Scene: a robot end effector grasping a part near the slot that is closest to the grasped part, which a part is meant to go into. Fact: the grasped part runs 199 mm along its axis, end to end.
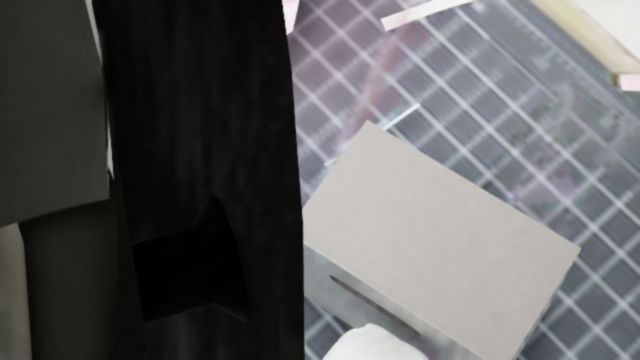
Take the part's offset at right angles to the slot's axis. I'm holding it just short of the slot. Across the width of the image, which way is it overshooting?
To the right.

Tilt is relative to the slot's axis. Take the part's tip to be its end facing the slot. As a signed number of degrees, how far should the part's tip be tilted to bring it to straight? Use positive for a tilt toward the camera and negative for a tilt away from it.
+14.9°
